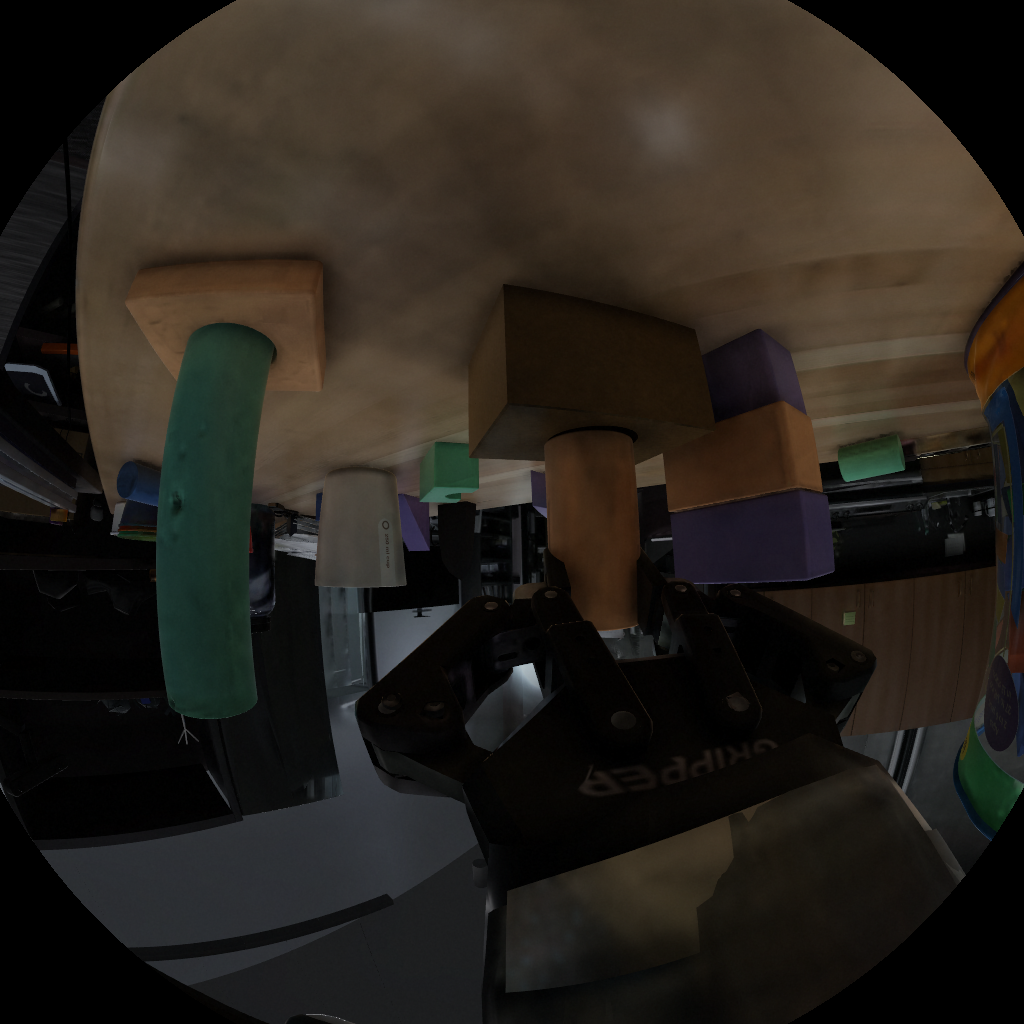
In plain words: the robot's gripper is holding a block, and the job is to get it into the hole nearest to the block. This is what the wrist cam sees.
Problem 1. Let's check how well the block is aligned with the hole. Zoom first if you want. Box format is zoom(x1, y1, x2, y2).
zoom(450, 360, 760, 670)
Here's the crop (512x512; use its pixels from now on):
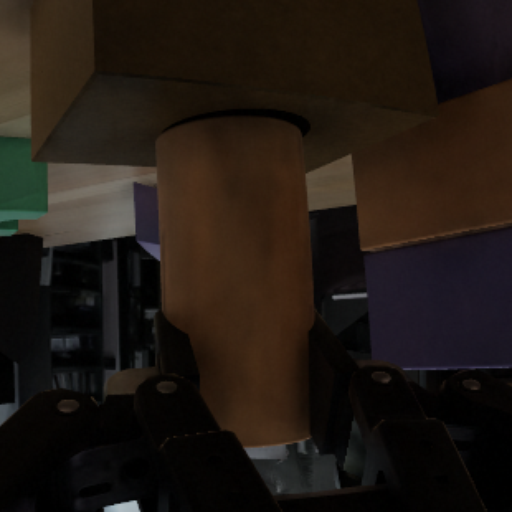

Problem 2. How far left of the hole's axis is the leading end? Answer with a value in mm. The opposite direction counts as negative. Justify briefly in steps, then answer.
Leading end at (228, 138), hole at (235, 134)
Gap along the axis ≈ 0.5 mm
Pushed straight in, it lands at (228, 136)
Its miss has a component of 7.0 px left
Scale that way ≈ 3.86 px/mm
Offset = 7.0 / 3.86 = 1.8 mm
Final answer: 1.8

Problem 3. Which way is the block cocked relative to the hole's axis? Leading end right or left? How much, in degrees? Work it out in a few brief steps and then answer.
Leading end at (228, 138)
50 mm back along its center line: (238, 333)
If it were straight, that would be at (241, 333)
The difference has a component of 2.5 px left
At about 4.01 px/mm, that's 2.5 / 4.01 = 0.6 mm
Its back end leans asin(0.6 / 50) = 1° that way, so its leading end points right
Final answer: Right, 1 degree

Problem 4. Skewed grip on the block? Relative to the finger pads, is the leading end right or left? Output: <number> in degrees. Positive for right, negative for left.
-1

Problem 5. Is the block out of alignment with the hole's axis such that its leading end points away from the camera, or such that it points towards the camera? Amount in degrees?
0 degrees

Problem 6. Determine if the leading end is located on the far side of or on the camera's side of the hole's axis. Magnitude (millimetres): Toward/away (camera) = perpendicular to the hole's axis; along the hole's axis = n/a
Far side, 1.8 mm

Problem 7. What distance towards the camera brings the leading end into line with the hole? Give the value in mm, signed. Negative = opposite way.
1.8
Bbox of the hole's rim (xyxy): [159, 108, 309, 155]
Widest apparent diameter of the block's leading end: 145 px
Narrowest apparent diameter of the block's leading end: 43 px
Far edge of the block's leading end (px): (230, 157)
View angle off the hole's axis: 73 degrees
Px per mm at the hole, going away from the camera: 1.1
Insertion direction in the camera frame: [-0.04, -0.99, 0.13]
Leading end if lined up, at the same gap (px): (235, 135)
